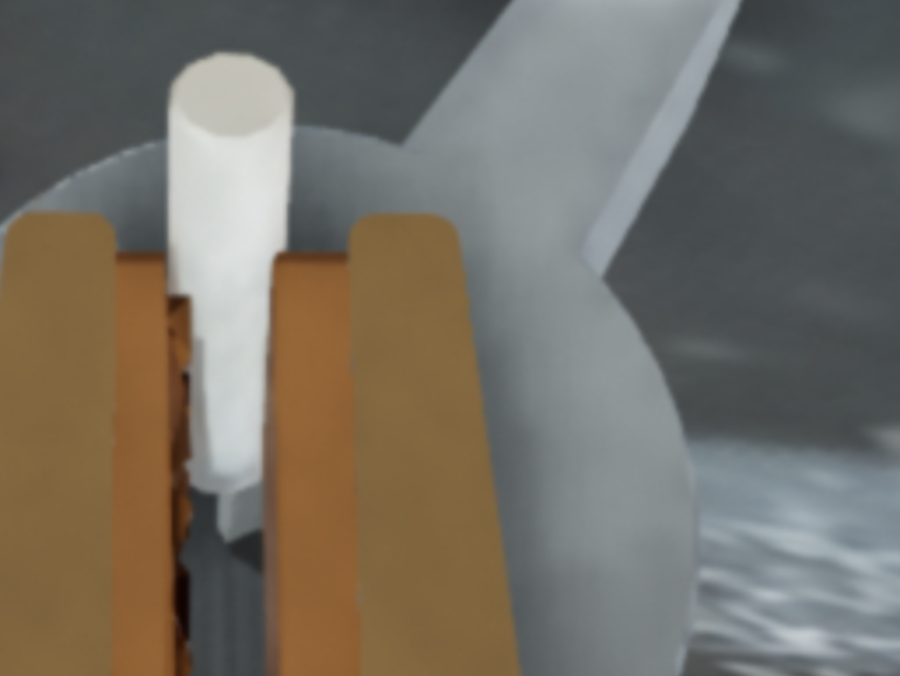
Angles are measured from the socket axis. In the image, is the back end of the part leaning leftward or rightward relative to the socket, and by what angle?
Leftward, 3°
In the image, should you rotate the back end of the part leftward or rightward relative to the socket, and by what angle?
Rightward, 3°
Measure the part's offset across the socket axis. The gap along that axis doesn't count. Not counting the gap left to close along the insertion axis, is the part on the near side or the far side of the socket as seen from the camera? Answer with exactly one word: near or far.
near
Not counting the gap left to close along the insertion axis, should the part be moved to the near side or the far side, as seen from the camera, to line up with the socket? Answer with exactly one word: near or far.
far
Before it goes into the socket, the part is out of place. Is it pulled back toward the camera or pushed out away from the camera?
Pulled back
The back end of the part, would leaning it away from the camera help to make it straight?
No
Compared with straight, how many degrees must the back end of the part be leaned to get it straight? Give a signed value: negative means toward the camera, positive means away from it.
-18°
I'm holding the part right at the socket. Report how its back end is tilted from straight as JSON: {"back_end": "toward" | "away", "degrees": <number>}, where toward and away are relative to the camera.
{"back_end": "away", "degrees": 18}
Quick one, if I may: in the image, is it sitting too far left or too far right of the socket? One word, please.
left
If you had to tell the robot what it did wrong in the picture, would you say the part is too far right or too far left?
I'd say it's too far left.
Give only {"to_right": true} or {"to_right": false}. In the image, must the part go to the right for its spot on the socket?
{"to_right": true}
